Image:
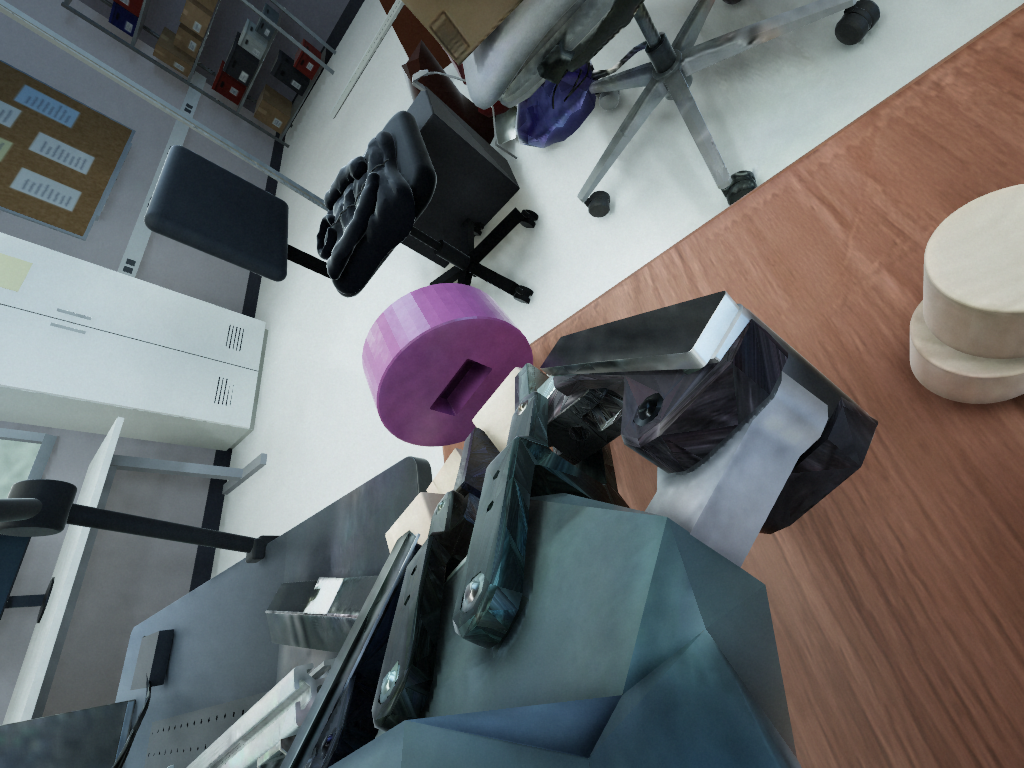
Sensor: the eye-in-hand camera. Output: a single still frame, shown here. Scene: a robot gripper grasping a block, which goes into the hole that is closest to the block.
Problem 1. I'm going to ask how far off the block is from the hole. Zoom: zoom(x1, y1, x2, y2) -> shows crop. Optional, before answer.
zoom(360, 230, 600, 470)
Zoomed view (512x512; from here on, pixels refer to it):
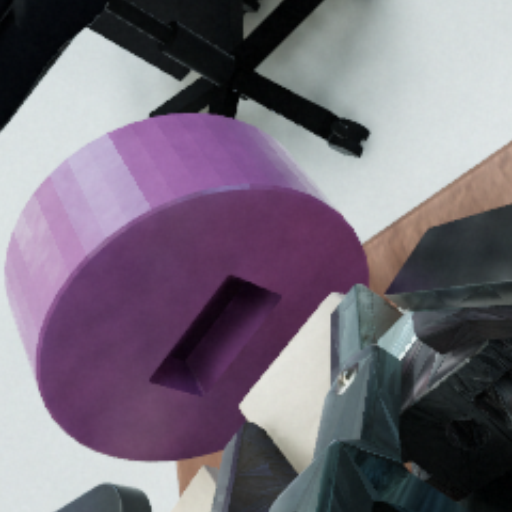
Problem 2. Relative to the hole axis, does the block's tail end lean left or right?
right
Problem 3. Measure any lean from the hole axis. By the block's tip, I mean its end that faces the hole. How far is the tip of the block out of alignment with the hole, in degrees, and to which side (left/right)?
7 degrees, left
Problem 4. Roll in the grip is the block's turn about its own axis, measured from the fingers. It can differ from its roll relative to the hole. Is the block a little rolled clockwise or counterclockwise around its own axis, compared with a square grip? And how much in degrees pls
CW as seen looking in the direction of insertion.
clockwise, 2 deg
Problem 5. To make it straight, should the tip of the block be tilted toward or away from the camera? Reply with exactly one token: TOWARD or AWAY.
AWAY
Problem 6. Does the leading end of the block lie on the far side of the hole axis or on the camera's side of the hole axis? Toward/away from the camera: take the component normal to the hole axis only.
camera's side
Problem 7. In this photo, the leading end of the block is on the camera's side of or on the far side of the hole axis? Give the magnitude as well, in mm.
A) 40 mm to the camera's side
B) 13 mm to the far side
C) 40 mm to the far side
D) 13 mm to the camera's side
D
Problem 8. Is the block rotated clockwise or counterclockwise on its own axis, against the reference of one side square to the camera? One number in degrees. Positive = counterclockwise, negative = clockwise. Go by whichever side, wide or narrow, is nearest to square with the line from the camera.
+21
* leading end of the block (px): (303, 352)
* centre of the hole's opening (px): (215, 338)
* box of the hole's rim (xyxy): [147, 273, 283, 397]
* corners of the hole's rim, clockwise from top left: (229, 273), (283, 296), (203, 397), (147, 381)
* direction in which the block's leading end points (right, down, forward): [-0.60, -0.66, 0.45]
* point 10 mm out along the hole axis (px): (232, 367)
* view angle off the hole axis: 46 deg
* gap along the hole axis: 28 mm
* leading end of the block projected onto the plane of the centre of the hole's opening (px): (248, 269)
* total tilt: 15 deg
